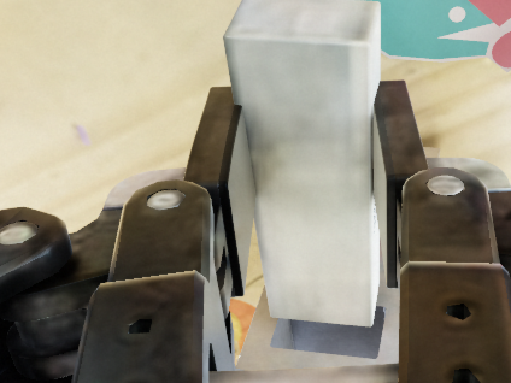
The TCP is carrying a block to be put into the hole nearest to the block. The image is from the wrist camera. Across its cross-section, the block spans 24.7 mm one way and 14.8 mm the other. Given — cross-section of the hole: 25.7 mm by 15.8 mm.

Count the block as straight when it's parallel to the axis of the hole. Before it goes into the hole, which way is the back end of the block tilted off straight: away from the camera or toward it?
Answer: The back end is tilted 2° toward the camera.
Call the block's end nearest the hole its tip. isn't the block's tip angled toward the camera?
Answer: no
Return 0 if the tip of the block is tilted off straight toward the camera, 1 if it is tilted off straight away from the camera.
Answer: 1
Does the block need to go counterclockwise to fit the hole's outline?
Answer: No
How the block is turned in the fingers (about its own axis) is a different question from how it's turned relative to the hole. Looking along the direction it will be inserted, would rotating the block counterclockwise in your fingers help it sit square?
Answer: Yes
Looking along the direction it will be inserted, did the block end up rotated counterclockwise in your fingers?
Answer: No
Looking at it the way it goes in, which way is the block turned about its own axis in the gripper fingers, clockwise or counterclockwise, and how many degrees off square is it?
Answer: 11° clockwise
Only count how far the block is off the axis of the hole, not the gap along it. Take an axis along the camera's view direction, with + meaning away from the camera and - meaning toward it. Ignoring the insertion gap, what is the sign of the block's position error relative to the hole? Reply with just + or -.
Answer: +
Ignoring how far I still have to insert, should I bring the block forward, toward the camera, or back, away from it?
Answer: I should bring it forward.
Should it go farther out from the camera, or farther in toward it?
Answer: Farther in toward the camera, 6.1 mm.
